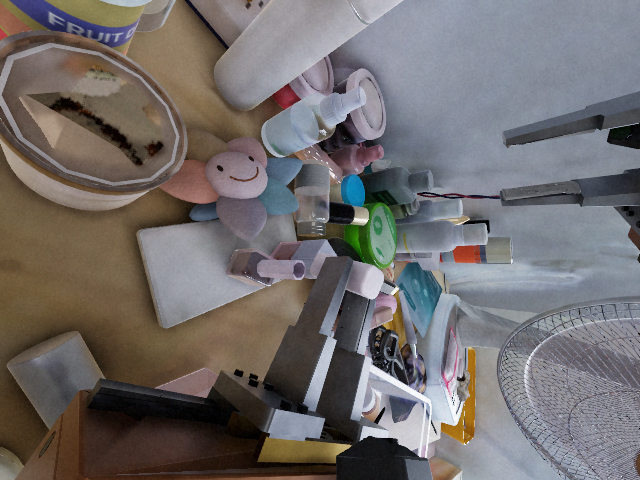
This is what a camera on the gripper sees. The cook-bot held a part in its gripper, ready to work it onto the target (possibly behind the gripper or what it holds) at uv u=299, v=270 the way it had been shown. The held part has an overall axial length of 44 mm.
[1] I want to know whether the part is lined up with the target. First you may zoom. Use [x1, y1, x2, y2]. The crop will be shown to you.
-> [260, 220, 410, 370]
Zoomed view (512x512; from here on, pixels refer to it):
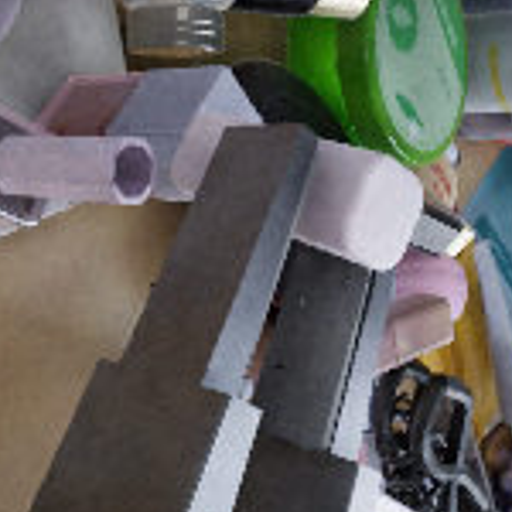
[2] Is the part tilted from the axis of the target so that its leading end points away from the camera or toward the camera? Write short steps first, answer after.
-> If it were straight, the part would be seen about 50° from end-on
It's seen about 40° from end-on
Its rear end leans 50 - 40 = 10° toward the camera, so its leading end points away from the camera
So: Away
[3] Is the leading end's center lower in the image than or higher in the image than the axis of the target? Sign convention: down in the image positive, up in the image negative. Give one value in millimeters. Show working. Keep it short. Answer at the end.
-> Leading end at (208,158), target at (133,171)
Gap along the axis ≈ 16.3 mm
Pushed straight on, it lands at (148,156)
Its miss has a component of 15.7 px up in the image
Scale that way ≈ 4.95 px/mm
Offset = 15.7 / 4.95 = 3.2 mm
So: -3.2
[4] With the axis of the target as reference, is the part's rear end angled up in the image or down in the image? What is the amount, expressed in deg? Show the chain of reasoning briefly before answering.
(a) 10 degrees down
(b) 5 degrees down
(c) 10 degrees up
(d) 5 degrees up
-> Leading end at (208,158)
30 mm back along its center line: (322,194)
If it were straight, that would be at (344,162)
The difference has a component of 32.0 px down in the image
At about 6.08 px/mm, that's 32.0 / 6.08 = 5.3 mm
Its rear end leans asin(5.3 / 30) = 10° that way, so its leading end points up in the image
So: a
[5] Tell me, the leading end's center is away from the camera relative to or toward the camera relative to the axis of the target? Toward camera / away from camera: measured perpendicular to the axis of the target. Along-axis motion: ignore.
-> Away
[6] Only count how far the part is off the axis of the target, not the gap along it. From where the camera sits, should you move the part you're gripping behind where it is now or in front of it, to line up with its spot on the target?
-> In front
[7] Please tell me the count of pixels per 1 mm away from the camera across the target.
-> 3.6
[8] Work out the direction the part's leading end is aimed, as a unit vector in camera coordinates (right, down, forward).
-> [-0.61, -0.11, 0.78]
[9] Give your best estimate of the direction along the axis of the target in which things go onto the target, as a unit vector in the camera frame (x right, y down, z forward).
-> [-0.76, 0.05, 0.65]
